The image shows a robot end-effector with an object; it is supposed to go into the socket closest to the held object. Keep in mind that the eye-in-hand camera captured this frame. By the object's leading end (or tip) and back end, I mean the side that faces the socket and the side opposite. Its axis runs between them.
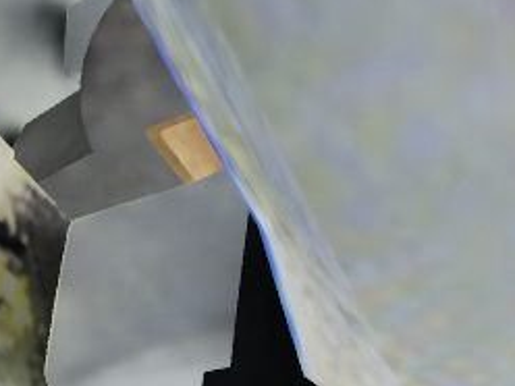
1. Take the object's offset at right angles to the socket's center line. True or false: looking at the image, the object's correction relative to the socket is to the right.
True

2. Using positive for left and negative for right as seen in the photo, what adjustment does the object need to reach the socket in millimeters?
-13.8 mm

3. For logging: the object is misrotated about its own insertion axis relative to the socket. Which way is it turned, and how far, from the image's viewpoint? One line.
clockwise 3 degrees

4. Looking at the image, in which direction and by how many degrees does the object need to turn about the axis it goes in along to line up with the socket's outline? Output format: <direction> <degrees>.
counterclockwise 3

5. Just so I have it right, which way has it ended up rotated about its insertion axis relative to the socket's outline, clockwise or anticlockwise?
Clockwise

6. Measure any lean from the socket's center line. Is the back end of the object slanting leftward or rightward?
It slants rightward.

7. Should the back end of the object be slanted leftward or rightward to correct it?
It should be slanted leftward.
